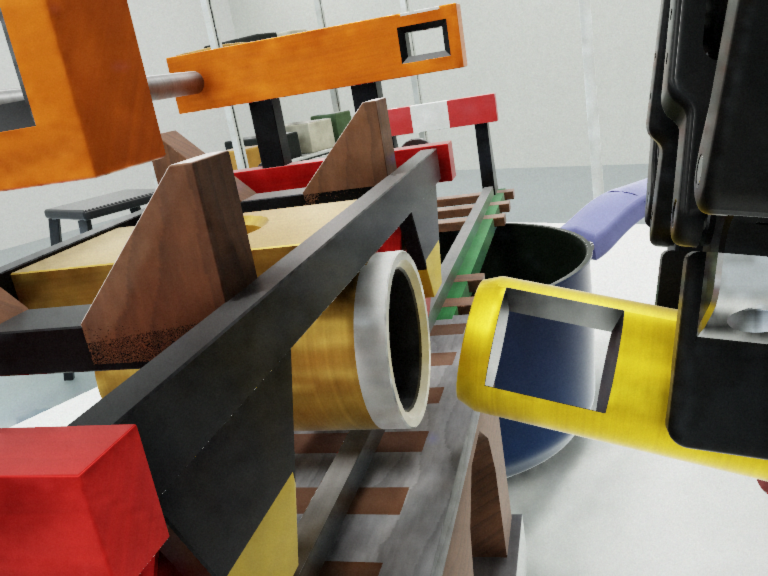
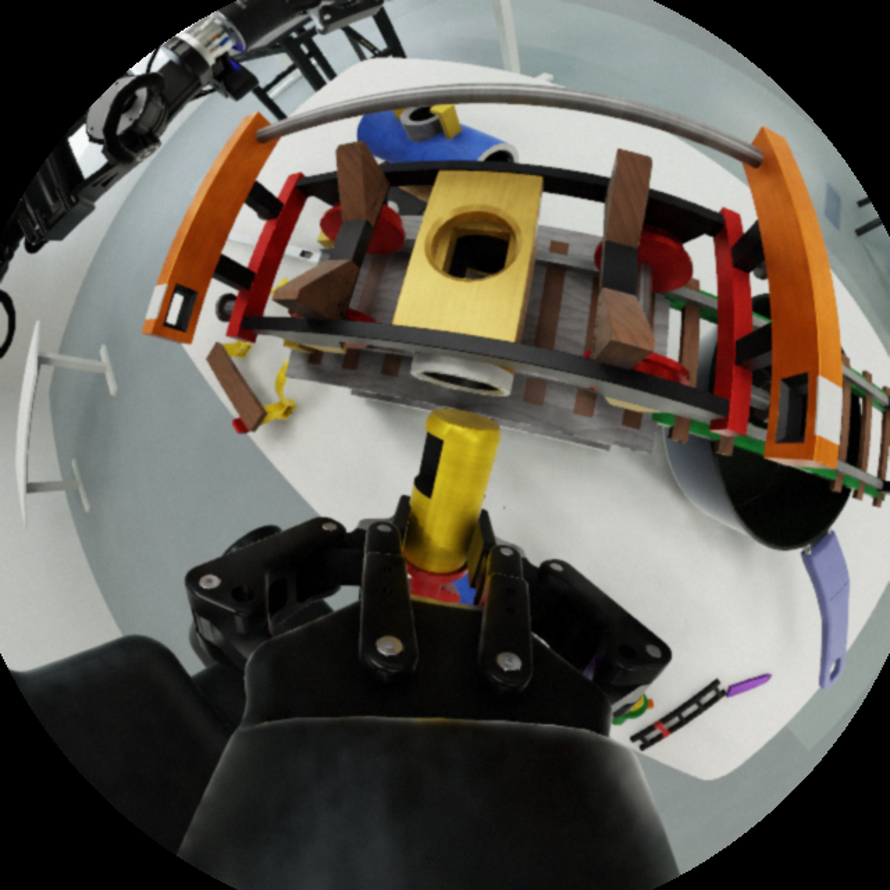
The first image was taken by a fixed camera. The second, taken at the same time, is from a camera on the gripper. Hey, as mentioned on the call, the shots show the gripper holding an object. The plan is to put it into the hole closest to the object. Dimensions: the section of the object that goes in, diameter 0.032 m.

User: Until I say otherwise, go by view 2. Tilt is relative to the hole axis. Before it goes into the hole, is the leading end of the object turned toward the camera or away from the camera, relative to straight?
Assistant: toward

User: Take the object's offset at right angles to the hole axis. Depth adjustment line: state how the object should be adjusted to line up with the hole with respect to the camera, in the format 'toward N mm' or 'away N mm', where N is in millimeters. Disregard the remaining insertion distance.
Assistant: toward 2 mm

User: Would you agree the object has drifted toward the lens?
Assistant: No

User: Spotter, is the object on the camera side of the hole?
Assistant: No

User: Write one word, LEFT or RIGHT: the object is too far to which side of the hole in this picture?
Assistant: RIGHT

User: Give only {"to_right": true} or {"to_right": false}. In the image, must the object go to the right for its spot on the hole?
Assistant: {"to_right": false}
